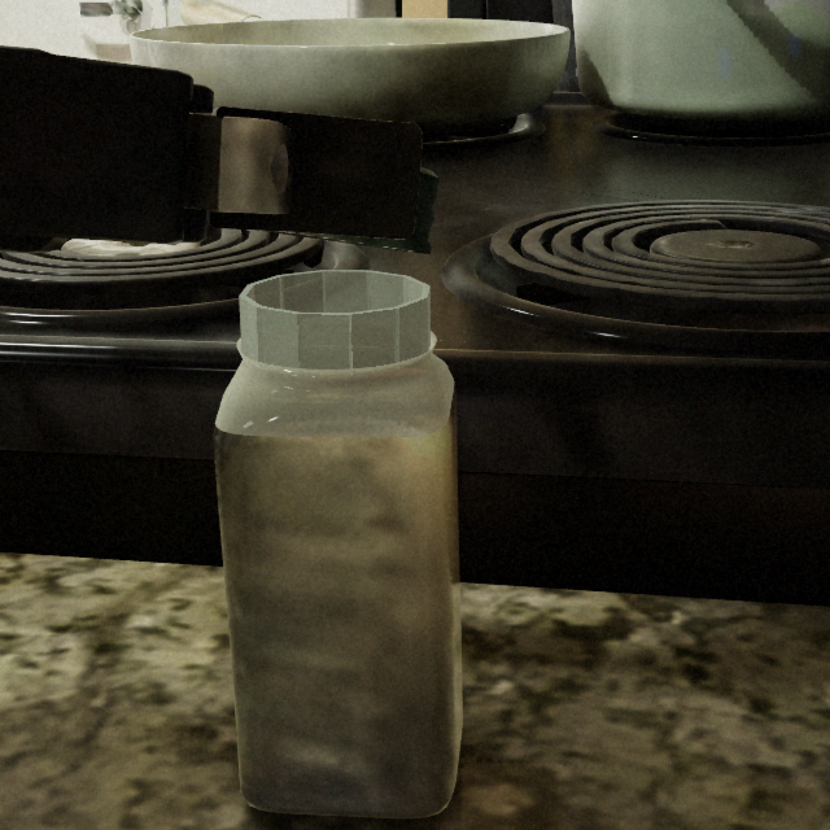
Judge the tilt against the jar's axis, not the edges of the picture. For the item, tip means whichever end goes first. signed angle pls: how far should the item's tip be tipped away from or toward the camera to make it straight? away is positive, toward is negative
+11.9°
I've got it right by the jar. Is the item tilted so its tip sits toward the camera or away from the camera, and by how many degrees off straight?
Tip toward the camera, 11.9°
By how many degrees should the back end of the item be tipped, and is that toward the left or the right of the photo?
9.6°, toward the left.
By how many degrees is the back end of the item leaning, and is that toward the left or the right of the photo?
9.6°, toward the right.
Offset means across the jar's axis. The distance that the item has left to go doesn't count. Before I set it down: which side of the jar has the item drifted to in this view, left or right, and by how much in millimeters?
Left, 3.0 millimeters
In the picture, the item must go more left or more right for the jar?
More right
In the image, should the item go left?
No
